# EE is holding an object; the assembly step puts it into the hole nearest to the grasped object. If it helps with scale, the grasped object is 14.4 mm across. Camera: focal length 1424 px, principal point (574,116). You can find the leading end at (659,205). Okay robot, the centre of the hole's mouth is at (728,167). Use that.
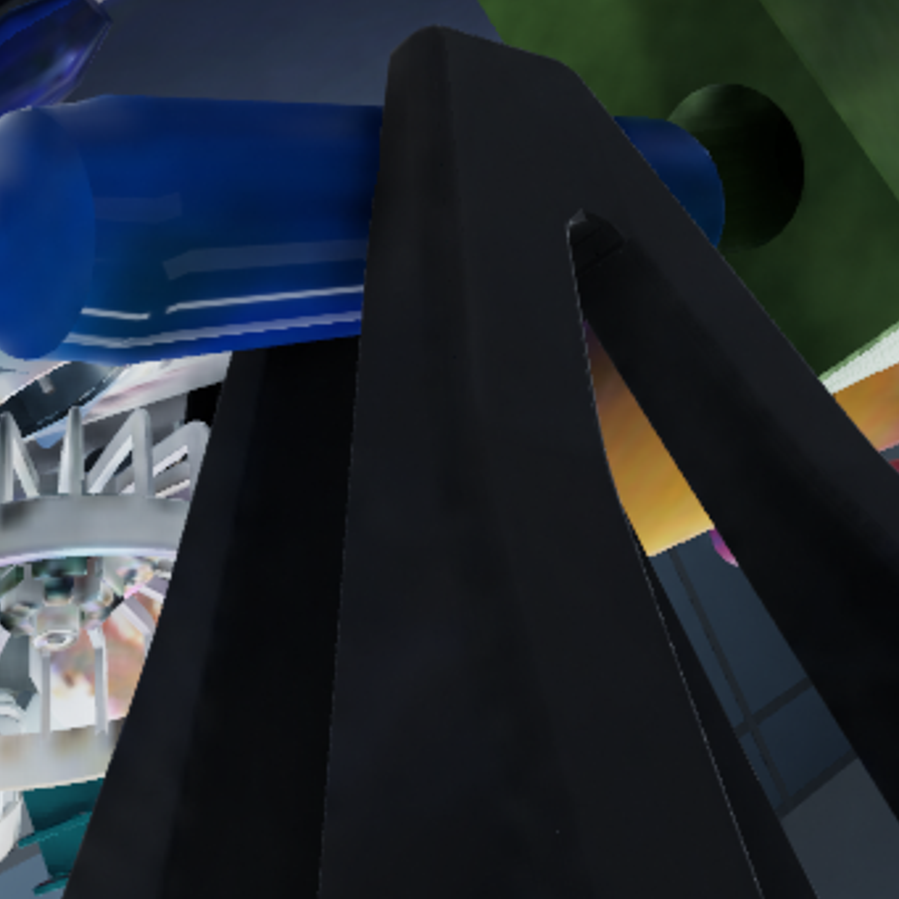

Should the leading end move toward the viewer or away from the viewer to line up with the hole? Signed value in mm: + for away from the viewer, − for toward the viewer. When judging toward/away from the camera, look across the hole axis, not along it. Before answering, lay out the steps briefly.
Leading end at (659,205), hole at (728,167)
Gap along the axis ≈ 12.5 mm
Pushed straight in, it lands at (737,190)
Its miss has a component of 4.8 px toward the viewer
Scale that way ≈ 9.75 px/mm
Offset = 4.8 / 9.75 = 0.5 mm
So: 0.5
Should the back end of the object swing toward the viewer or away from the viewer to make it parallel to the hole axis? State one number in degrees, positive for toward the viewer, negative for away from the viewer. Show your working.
If it were straight, the object would be seen about 34° from end-on
It's seen about 35° from end-on
Its back end leans 35 - 34 = 1° away from the viewer, so its leading end points toward the viewer
So: 1
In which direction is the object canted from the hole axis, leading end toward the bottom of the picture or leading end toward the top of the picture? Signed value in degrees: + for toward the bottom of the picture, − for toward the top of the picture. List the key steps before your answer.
Leading end at (659,205)
50 mm back along its center line: (129,230)
If it were straight, that would be at (142,308)
The difference has a component of 79.5 px toward the top of the picture
At about 18.76 px/mm, that's 79.5 / 18.76 = 4.2 mm
Its back end leans asin(4.2 / 50) = 5° that way, so its leading end points toward the bottom of the picture
So: 5
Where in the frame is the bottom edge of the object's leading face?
(671,291)
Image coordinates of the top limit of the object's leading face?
(647,121)
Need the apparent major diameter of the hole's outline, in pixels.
169
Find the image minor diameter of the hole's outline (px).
145
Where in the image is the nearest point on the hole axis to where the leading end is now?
(649,181)
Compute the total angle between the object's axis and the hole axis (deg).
5
